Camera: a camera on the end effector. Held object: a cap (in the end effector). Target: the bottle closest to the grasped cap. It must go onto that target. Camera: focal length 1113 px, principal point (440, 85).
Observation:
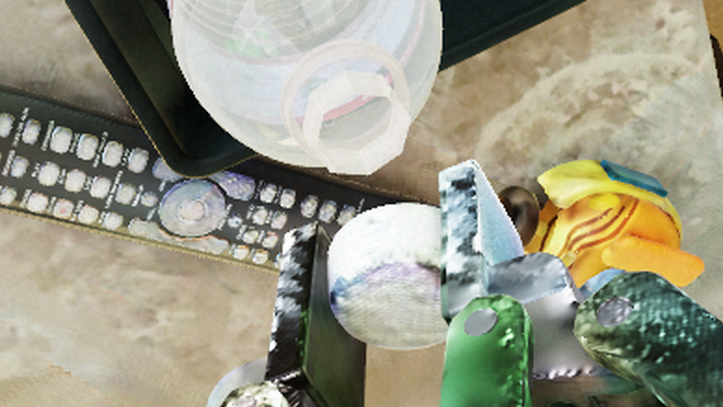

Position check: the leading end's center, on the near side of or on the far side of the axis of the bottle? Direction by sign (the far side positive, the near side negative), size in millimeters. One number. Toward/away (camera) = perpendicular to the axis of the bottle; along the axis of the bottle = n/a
1.9
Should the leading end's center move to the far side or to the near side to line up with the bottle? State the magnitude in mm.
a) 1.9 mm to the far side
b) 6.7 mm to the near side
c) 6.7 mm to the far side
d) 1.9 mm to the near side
d
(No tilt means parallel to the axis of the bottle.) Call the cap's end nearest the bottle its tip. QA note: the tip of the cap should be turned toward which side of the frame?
Left
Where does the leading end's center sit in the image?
(404, 257)
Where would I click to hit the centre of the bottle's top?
(360, 132)
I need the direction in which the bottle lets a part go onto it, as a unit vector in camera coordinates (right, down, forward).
[-0.30, -0.46, 0.83]
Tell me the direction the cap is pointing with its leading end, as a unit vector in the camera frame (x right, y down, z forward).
[-0.06, -0.61, 0.79]
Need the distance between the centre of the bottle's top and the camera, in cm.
22.9 cm
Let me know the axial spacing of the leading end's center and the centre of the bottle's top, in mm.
39.3 mm
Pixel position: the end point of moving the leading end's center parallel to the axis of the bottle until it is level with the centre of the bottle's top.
(352, 144)
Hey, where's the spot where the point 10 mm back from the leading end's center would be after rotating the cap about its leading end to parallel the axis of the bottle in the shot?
(420, 292)
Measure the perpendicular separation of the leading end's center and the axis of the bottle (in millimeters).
3.3 mm
